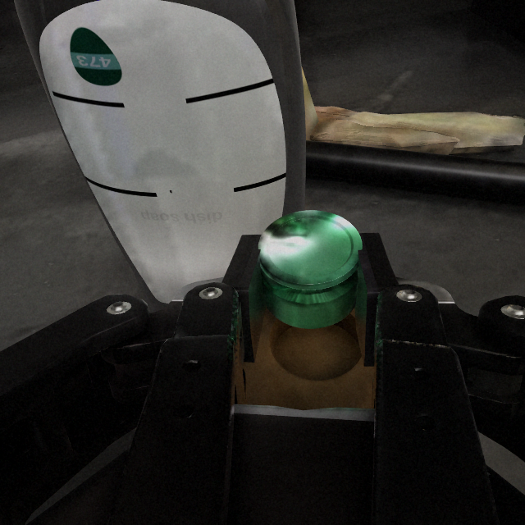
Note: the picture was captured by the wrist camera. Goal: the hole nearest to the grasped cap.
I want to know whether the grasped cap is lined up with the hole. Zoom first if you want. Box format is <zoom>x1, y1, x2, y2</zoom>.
<zoom>220, 190, 450, 420</zoom>
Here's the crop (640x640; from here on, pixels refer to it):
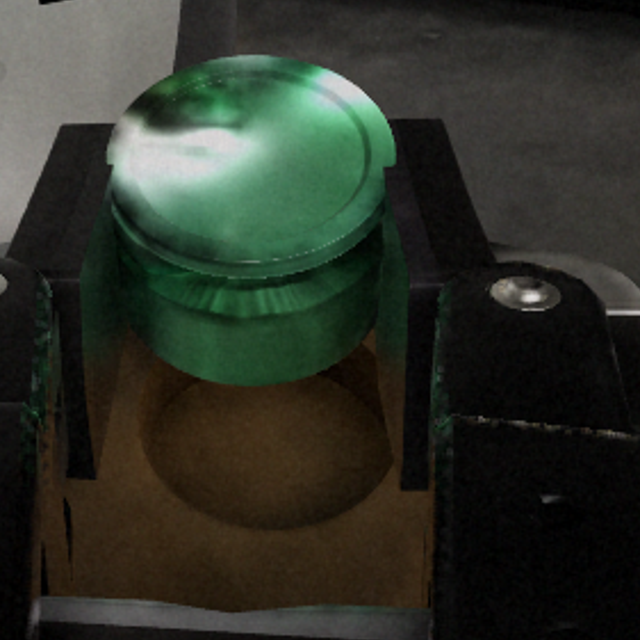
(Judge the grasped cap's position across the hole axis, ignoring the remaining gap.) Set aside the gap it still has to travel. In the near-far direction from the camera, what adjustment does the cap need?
Move it nearer the camera.
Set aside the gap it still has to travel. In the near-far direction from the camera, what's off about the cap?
It's too far from the camera.
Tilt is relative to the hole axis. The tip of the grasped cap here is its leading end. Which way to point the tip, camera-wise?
Toward the camera.
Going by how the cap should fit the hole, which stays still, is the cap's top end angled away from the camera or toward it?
The top end is angled 3 degrees toward the camera.
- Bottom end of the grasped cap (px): [250, 273]
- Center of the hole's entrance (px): [267, 411]
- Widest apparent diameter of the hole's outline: 264 px
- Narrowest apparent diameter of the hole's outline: 218 px
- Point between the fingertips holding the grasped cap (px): [250, 203]
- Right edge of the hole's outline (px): [401, 412]
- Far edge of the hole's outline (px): [265, 310]
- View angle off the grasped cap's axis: 39 deg
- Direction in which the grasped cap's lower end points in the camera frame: [0.10, 0.67, 0.74]
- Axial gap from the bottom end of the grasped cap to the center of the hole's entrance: 23 mm
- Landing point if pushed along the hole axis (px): [253, 397]
